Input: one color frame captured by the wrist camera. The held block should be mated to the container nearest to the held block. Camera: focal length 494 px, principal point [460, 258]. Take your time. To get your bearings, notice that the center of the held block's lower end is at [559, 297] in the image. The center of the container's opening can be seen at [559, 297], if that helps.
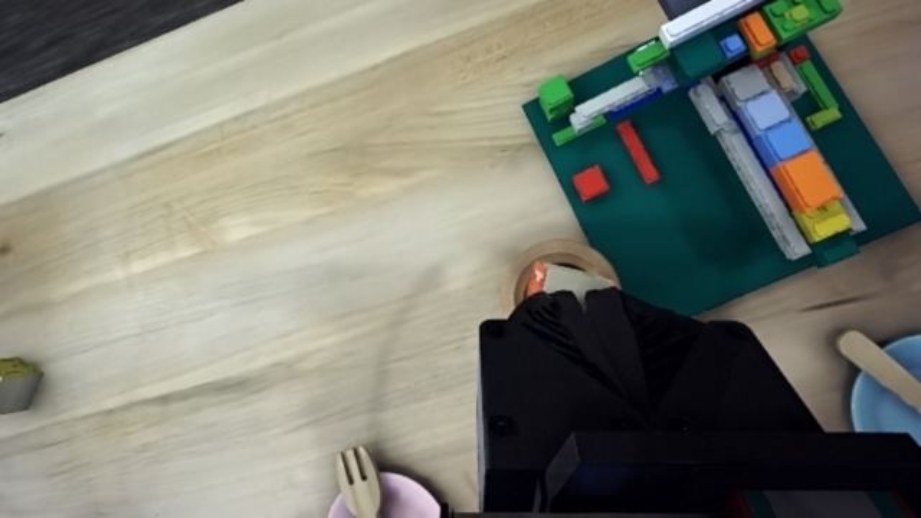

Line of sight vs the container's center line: 2°
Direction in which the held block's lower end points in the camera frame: [-0.01, -0.09, 1.00]
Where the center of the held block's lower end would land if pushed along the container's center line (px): [559, 297]
